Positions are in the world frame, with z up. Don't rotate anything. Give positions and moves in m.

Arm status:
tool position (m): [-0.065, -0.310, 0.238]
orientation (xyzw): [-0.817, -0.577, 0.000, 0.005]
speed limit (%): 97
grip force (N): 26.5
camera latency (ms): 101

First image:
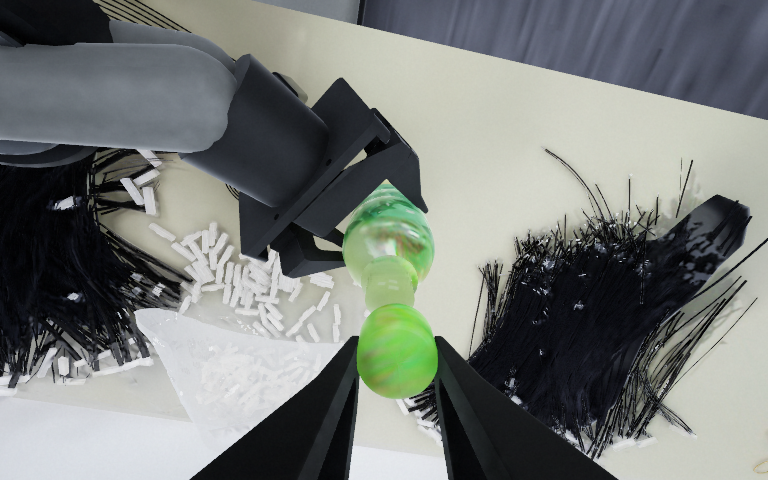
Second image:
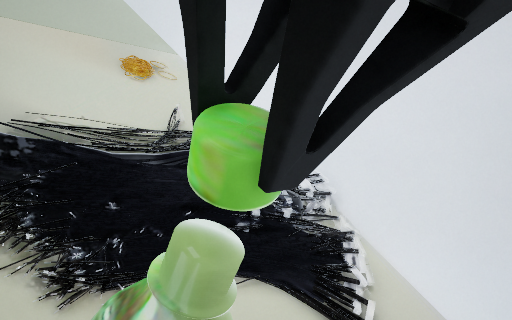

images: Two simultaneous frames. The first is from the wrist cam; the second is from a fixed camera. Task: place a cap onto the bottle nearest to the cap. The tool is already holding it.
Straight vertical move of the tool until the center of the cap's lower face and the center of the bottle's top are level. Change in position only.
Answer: [0.000, 0.000, -0.023]

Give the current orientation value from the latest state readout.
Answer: [-0.817, -0.577, 0.000, 0.005]
